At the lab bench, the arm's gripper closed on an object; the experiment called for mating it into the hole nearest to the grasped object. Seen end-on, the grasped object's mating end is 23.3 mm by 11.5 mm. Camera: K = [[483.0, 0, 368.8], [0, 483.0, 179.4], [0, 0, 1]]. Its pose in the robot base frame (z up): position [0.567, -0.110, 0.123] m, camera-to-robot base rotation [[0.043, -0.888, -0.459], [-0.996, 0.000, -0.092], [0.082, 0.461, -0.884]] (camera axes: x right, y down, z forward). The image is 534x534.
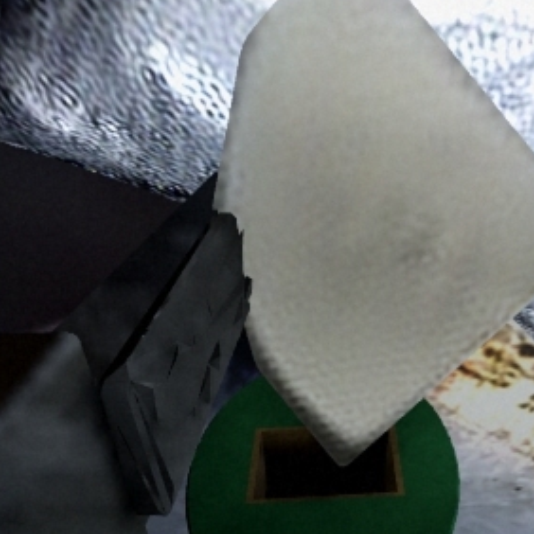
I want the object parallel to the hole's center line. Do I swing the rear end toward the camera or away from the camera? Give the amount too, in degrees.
Toward, 3.6 degrees
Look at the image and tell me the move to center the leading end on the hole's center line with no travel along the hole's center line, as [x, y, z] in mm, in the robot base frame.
[0.0, 3.3, -0.5]
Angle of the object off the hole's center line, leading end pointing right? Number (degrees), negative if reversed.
-0.7
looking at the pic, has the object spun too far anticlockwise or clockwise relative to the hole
clockwise
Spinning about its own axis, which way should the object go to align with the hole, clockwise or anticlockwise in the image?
It should go anticlockwise.
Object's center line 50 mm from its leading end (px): [357, 166]
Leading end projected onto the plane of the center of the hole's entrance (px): [344, 461]
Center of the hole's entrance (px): [326, 459]
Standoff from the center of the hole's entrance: 7 mm
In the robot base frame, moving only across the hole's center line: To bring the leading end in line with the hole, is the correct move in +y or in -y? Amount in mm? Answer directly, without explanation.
+y, 3 mm
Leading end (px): [345, 435]
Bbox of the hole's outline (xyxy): [252, 425, 397, 500]
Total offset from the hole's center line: 3 mm
